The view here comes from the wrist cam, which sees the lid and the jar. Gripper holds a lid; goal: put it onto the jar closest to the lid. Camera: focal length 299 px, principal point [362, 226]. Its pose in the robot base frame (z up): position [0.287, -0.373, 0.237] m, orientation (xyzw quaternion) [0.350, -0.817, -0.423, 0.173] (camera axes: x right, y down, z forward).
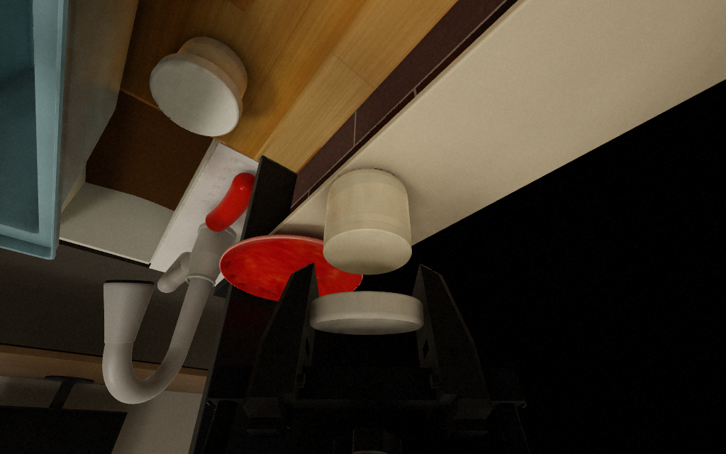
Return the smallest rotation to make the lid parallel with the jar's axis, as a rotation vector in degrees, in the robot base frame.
[6, 7, 0]

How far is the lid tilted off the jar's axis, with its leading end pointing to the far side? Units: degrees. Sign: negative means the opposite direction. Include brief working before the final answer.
If it were straight, the lid would be seen about 69° from end-on
It's seen about 78° from end-on
Its back end leans 78 - 69 = 9° to the far side, so its leading end points to the near side
=> -9

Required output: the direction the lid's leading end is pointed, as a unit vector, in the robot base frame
[0.11, -0.10, -0.99]

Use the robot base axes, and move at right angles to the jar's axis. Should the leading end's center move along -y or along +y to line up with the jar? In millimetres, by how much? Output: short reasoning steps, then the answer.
Move right ≈ 0.2 mm, along [-0.69, -0.72, 0.00]
Move to the far side ≈ -3.1 mm, along [-0.72, 0.69, 0.00]
y: 0.2 × -0.72 + -3.1 × 0.69 = -2.3 mm
=> -y, 2.3 mm

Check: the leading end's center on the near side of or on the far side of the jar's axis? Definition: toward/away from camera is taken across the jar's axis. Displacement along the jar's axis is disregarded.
Far side

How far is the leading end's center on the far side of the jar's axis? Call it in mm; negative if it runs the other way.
3.1
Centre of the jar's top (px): [367, 255]
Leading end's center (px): [366, 305]
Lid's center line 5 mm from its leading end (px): [366, 317]
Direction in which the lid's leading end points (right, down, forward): [0.01, -0.89, 0.45]
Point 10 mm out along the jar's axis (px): [367, 275]
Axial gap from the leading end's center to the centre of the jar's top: 21.7 mm
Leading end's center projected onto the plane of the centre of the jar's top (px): [366, 258]
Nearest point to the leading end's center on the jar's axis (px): [366, 302]
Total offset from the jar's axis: 3.1 mm
